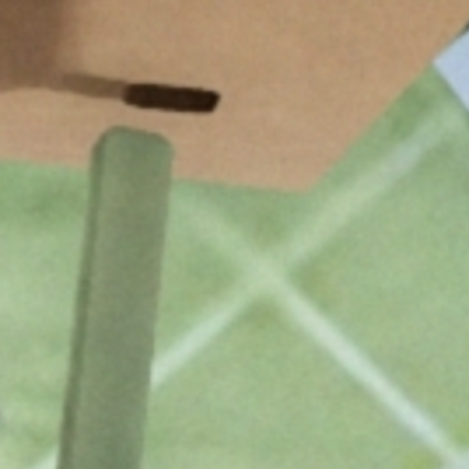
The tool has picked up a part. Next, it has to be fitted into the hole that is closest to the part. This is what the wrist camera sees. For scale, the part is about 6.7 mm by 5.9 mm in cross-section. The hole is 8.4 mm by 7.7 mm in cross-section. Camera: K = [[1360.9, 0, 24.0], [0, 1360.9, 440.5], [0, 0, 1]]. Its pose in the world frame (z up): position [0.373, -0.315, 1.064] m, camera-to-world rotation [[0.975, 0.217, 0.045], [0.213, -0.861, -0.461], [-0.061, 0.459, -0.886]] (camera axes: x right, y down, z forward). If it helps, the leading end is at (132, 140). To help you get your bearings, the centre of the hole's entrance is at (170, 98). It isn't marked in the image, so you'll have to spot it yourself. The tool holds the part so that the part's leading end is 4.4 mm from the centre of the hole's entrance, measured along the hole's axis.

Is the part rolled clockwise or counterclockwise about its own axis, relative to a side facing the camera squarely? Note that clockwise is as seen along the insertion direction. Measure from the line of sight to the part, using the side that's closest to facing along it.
Clockwise
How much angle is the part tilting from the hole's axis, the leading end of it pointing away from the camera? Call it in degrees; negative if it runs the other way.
+11
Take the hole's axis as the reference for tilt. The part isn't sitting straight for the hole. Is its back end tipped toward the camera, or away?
Toward
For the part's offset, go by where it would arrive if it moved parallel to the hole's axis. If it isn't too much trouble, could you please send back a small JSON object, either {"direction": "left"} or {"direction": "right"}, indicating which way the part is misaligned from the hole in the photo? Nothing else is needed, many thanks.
{"direction": "left"}
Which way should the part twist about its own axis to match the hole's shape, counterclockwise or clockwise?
Counterclockwise
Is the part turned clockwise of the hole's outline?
Yes.
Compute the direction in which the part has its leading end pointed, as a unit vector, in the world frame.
[-0.09, 0.76, -0.65]
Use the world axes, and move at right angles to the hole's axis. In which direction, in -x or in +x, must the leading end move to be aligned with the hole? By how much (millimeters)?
+x, 3 mm
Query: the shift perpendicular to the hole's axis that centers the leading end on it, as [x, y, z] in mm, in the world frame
[3.0, -0.4, -1.3]
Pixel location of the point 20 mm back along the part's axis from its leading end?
(109, 360)
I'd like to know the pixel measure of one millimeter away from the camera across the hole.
3.3
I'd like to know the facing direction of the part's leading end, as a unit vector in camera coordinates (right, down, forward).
[0.11, -0.97, 0.22]
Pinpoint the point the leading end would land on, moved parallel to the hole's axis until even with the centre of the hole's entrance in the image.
(138, 90)
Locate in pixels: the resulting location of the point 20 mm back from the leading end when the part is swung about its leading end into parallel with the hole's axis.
(108, 368)
